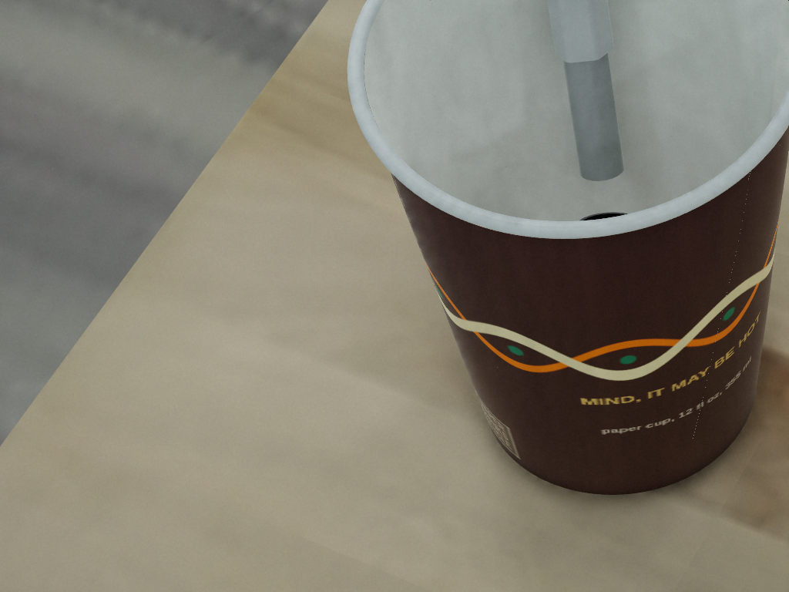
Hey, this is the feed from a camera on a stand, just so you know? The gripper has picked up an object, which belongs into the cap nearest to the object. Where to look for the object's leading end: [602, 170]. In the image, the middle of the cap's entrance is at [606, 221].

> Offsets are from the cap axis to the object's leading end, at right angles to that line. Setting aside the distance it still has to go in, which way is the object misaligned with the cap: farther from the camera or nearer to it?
Nearer
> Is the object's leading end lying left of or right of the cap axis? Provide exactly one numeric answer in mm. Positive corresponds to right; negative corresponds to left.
-0.1
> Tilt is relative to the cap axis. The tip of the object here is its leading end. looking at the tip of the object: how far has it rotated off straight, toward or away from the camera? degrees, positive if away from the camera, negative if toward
+10°
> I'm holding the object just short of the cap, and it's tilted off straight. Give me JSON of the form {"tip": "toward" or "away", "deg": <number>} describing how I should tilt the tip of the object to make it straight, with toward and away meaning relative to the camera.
{"tip": "toward", "deg": 10}
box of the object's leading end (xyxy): [580, 159, 624, 181]
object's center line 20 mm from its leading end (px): [589, 81]
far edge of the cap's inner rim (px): [606, 213]
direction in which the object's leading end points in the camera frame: [0.16, 0.86, 0.49]
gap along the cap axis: 11.7 mm
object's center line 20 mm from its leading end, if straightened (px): [594, 74]
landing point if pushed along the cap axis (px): [606, 225]
